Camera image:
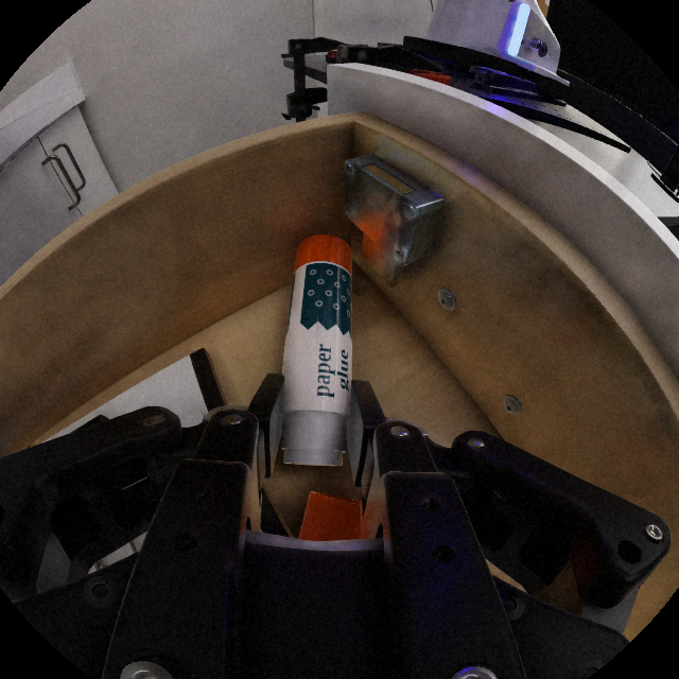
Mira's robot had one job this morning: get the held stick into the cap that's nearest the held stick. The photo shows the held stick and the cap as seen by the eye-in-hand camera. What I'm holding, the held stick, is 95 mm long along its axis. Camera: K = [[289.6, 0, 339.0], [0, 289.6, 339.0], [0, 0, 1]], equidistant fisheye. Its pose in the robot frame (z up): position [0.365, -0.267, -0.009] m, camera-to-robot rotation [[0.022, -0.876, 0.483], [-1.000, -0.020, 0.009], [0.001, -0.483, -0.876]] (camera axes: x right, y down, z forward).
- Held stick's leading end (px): [313, 464]
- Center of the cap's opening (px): [347, 500]
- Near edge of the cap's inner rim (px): [350, 502]
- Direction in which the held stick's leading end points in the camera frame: [-0.02, 0.90, -0.44]
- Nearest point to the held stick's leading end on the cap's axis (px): [354, 475]
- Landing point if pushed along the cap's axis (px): [306, 490]

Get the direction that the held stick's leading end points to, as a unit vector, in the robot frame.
[-1.00, 0.00, -0.05]

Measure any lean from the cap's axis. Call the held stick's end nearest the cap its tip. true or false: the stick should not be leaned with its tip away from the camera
true

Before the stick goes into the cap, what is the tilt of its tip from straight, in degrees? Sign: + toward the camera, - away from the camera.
-2.5°

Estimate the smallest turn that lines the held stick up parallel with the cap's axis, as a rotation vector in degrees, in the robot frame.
[1, 3, -13]

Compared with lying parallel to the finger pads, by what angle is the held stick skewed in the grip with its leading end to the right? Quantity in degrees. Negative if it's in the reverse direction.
1.2

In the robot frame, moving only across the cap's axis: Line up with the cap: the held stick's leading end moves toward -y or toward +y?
-y

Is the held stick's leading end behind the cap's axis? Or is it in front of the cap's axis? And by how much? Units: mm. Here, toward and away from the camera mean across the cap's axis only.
Unclear from this view: somewhere between 18.0 mm in front and 2.0 mm behind. I'd look again from closer, or from another side.
